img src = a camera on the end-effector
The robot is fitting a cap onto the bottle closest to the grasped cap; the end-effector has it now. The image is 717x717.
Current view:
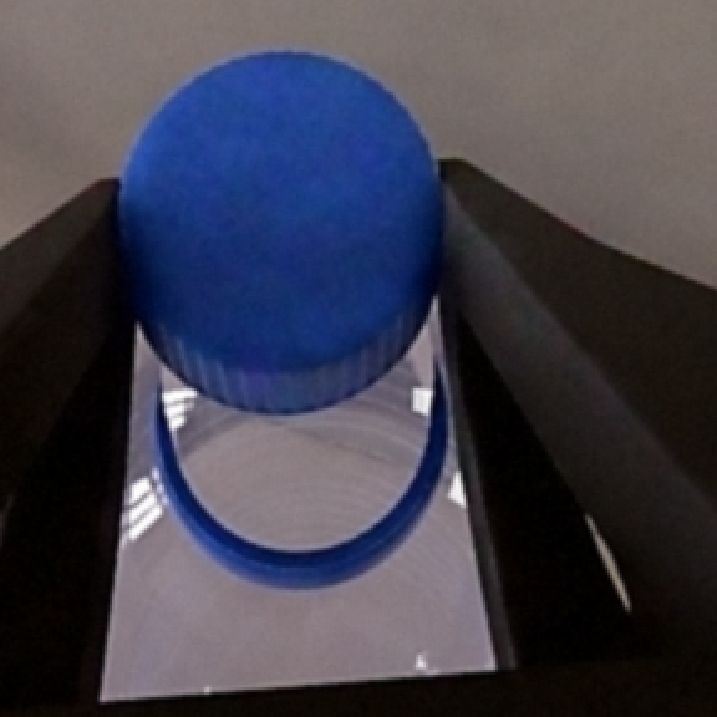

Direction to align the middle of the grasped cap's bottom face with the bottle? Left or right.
Right
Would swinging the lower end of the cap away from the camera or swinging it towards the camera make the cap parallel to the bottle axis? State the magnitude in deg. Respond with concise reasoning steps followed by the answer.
Lower end at [284, 245]
10 mm back along its center line: [281, 206]
If it were straight, that would be at [280, 193]
The difference has a component of 13.3 px towards the camera
At about 10.51 px/mm, that's 13.3 / 10.51 = 1.3 mm
Its back end leans asin(1.3 / 10) = 7° that way, so its lower end points away from the camera
So: Towards, 7°
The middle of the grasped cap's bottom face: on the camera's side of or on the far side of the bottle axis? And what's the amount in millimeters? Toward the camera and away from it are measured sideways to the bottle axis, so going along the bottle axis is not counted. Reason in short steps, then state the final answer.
Lower end at [284, 245], bottle at [298, 363]
Gap along the axis ≈ 8.2 mm
Pushed straight on, it lands at [286, 285]
Its miss has a component of 78.7 px away from the camera
Scale that way ≈ 10.37 px/mm
Offset = 78.7 / 10.37 = 7.6 mm
So: Far side, 7.6 mm
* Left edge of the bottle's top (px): [160, 376]
